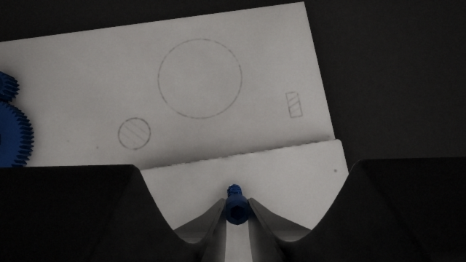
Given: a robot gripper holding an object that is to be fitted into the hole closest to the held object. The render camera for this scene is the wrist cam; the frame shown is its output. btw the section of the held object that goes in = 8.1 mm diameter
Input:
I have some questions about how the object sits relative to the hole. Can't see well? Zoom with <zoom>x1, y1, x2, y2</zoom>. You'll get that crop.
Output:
<zoom>180, 140, 280, 240</zoom>
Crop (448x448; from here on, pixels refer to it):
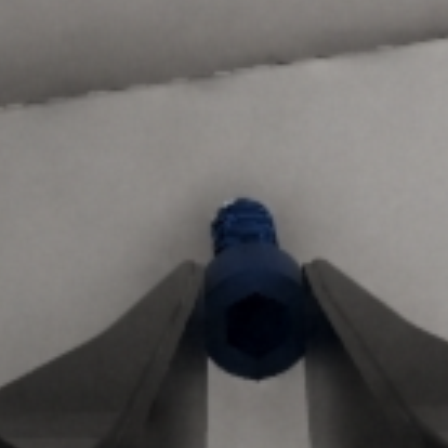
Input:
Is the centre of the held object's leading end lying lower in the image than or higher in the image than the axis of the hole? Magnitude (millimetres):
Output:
1.1 mm higher
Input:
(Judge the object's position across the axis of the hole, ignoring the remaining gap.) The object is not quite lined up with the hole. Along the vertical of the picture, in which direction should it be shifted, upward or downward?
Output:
Downward
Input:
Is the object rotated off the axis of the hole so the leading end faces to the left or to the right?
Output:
left
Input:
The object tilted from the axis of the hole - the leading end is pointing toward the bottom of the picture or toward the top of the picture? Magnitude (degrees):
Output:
18° up
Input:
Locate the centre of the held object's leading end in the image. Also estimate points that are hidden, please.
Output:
[243, 227]
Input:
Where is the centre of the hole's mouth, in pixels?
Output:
[242, 230]
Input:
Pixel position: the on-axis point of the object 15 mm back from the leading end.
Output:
[249, 275]
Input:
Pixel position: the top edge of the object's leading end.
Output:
[243, 197]
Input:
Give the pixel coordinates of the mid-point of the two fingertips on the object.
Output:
[248, 289]
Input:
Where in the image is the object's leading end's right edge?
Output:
[274, 227]
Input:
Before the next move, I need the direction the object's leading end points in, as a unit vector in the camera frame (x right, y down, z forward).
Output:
[-0.05, -0.14, 0.99]
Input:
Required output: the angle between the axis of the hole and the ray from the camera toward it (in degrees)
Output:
3
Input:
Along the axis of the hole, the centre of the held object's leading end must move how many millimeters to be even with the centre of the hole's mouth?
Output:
Hard to tell when looking along the axis: about 12 to 30 mm. A look from the side would settle it.
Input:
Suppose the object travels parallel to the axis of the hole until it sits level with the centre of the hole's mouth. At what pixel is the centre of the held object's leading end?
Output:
[240, 222]
